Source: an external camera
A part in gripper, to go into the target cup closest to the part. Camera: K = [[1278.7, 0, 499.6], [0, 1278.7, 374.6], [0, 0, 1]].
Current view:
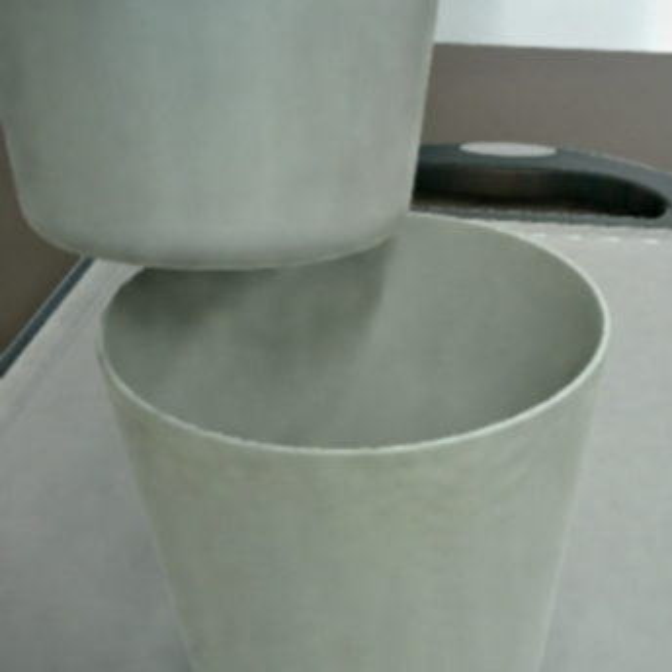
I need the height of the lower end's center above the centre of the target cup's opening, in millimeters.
8 mm

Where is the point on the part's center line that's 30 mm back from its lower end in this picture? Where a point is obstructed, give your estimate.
(215, 33)

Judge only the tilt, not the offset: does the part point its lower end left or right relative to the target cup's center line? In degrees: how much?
left, 4°

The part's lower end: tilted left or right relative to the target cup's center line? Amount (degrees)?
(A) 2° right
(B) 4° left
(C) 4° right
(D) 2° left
B

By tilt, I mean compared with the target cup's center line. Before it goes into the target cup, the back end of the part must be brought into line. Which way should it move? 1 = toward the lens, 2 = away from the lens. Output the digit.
1

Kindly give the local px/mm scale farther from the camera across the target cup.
3.2

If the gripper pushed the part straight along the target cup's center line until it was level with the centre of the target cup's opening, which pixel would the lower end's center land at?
(227, 279)

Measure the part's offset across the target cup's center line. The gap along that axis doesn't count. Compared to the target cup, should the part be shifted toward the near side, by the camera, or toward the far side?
Toward the near side, 14 mm.

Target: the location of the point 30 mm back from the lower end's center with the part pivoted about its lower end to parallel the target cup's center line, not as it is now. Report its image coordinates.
(200, 41)

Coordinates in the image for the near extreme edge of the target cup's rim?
(382, 451)

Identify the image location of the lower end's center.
(222, 233)

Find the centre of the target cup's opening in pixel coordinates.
(358, 313)
